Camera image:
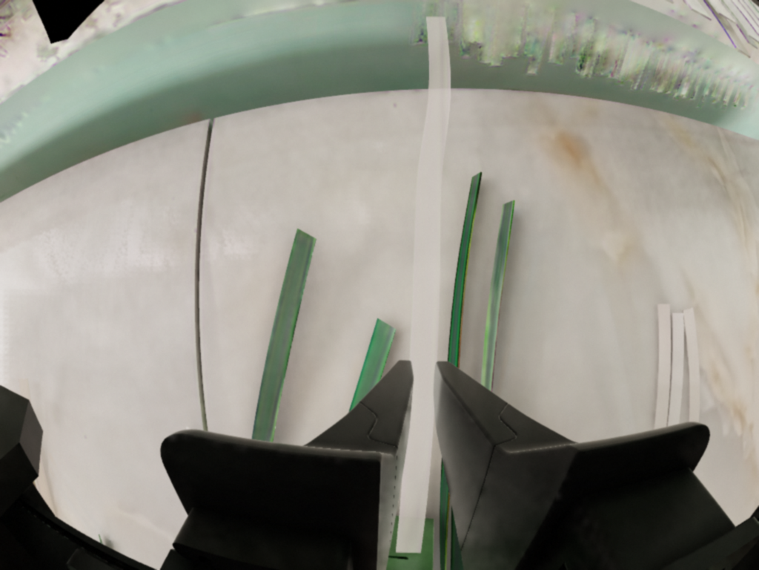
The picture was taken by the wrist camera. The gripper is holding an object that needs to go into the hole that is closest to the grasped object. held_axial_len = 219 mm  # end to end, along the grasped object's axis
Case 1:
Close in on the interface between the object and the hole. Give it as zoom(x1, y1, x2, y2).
zoom(340, 440, 470, 570)
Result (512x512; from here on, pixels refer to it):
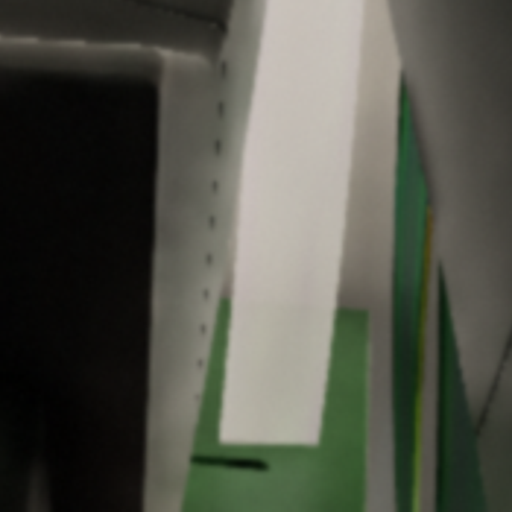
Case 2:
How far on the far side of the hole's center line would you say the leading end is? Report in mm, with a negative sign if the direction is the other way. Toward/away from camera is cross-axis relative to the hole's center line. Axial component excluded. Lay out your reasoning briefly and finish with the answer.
Leading end at (268, 443), hole at (211, 460)
Gap along the axis ≈ 0.8 mm
Pushed straight in, it lands at (267, 450)
Its miss has a component of 14.5 px away from the camera
Scale that way ≈ 5.86 px/mm
Offset = 14.5 / 5.86 = 2.5 mm
=> 2.5
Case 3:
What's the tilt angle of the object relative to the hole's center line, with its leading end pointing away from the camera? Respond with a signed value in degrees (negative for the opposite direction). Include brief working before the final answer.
If it were straight, the object would be seen about 56° from end-on
It's seen about 54° from end-on
Its rear end leans 56 - 54 = 2° toward the camera, so its leading end points away from the camera
=> 2
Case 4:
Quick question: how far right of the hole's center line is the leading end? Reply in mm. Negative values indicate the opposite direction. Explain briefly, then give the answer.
Leading end at (268, 443), hole at (211, 460)
Gap along the axis ≈ 0.8 mm
Pushed straight in, it lands at (267, 450)
Its miss has a component of 54.8 px right
Scale that way ≈ 11.26 px/mm
Offset = 54.8 / 11.26 = 4.9 mm
=> 4.9
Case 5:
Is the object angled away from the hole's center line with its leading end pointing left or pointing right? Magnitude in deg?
1 degree left
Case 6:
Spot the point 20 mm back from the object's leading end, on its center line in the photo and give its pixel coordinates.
(292, 265)
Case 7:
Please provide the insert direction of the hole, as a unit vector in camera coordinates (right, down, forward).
[-0.07, 0.99, -0.16]
